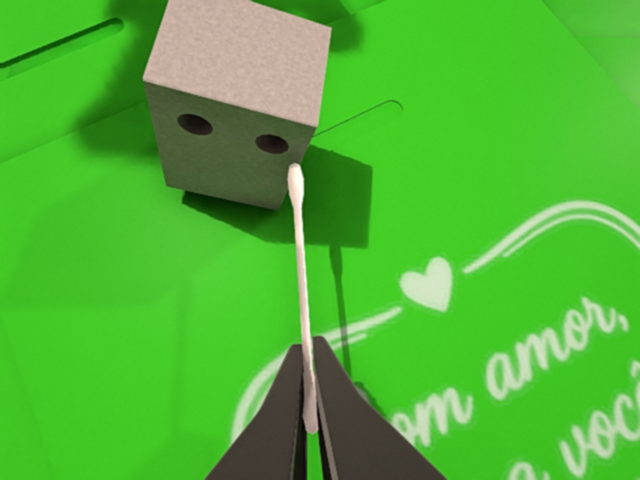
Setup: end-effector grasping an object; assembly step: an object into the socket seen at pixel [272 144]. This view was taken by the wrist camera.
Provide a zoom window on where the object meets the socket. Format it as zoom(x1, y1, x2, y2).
zoom(220, 120, 390, 290)
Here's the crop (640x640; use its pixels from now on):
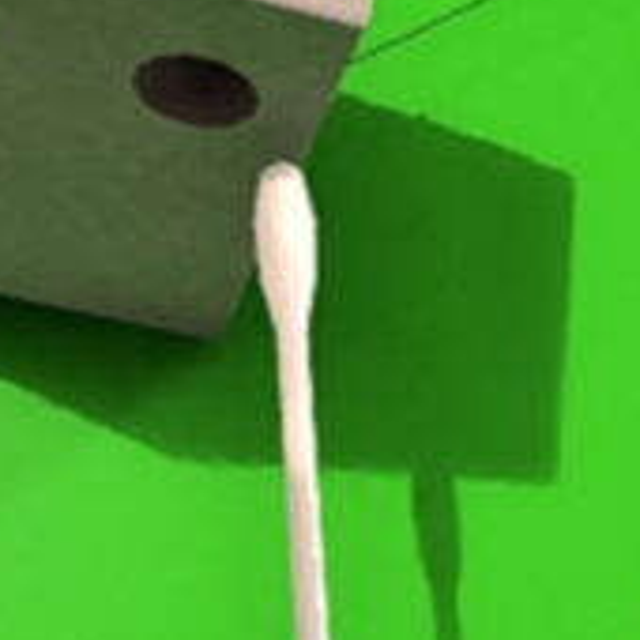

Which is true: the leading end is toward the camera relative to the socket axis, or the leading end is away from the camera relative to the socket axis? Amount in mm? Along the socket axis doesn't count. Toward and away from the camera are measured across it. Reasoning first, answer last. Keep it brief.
Leading end at (280,162), socket at (196,92)
Gap along the axis ≈ 1.5 mm
Pushed straight in, it lands at (283,146)
Its miss has a component of 36.7 px away from the camera
Scale that way ≈ 6.42 px/mm
Offset = 36.7 / 6.42 = 5.7 mm
Answer: 5.7 mm away

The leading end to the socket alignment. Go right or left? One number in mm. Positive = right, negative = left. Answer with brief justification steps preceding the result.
Leading end at (280,162), socket at (196,92)
Gap along the axis ≈ 1.5 mm
Pushed straight in, it lands at (283,146)
Its miss has a component of 94.8 px right
Scale that way ≈ 12.2 px/mm
Offset = 94.8 / 12.2 = 7.8 mm
Answer: -7.8

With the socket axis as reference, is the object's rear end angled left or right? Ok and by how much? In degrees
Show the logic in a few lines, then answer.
Leading end at (280,162)
30 mm back along its center line: (303,501)
If it were straight, that would be at (227,498)
The difference has a component of 75.2 px right
At about 12.87 px/mm, that's 75.2 / 12.87 = 5.8 mm
Its rear end leans asin(5.8 / 30) = 11° that way, so its leading end points left
Answer: 11° right

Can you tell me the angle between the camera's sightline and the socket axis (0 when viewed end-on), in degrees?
58

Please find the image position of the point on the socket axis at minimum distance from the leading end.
(193,108)

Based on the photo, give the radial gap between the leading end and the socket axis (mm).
9.6

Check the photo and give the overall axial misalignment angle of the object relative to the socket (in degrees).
11
